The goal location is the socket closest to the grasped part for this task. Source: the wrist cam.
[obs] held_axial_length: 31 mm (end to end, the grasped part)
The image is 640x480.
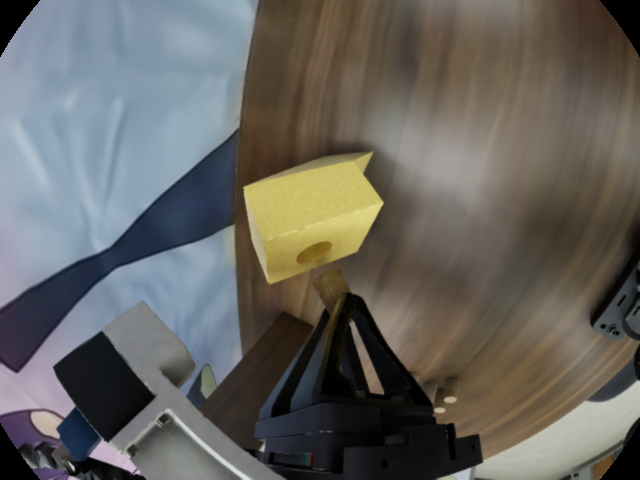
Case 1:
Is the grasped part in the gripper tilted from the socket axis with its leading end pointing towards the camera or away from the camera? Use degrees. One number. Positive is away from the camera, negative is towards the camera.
4.7

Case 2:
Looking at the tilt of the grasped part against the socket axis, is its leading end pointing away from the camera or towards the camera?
Away

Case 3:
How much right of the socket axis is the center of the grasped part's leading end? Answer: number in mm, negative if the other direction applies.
0

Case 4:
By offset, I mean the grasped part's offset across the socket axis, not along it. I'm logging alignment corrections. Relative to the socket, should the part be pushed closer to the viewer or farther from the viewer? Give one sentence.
It should be pushed closer to the viewer.

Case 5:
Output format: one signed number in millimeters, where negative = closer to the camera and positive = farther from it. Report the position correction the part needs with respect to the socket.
-13

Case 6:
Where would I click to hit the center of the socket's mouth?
[314, 253]

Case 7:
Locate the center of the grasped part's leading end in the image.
[327, 277]

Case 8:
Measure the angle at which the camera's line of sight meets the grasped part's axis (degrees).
69.3

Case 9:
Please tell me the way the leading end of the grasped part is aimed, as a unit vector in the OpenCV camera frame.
[-0.41, -0.77, 0.48]

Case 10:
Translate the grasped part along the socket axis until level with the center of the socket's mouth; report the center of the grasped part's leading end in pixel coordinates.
[317, 259]
